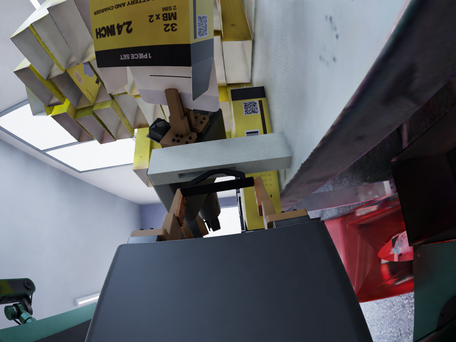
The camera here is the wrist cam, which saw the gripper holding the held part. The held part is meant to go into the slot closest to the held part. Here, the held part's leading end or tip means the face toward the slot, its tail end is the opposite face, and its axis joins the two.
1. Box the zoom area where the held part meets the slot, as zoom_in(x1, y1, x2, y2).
zoom_in(160, 110, 290, 240)
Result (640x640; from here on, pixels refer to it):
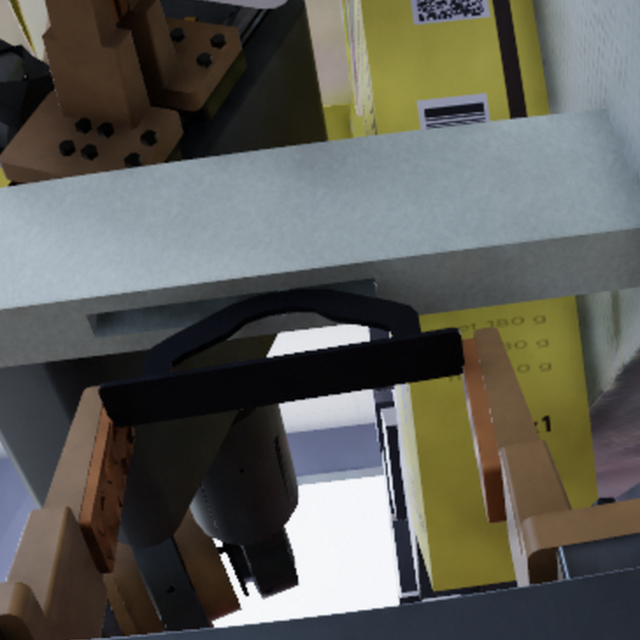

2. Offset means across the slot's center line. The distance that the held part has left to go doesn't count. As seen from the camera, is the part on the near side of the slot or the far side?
near
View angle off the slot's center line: 50°
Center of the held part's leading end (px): (279, 294)

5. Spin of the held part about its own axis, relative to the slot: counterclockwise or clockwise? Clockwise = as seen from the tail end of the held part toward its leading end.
Counterclockwise

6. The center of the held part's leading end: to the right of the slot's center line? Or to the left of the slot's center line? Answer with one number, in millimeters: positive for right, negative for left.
9
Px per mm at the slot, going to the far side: 3.4

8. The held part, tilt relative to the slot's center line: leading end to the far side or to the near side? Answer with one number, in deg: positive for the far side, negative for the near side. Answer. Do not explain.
12

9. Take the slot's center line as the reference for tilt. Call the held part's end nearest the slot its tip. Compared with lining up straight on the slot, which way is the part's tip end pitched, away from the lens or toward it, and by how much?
Away from the lens, 12°

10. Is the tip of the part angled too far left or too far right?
Too far right

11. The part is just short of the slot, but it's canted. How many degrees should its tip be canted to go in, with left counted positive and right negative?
+2°
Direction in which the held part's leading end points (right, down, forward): [-0.04, -0.61, 0.79]
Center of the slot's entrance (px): (231, 308)
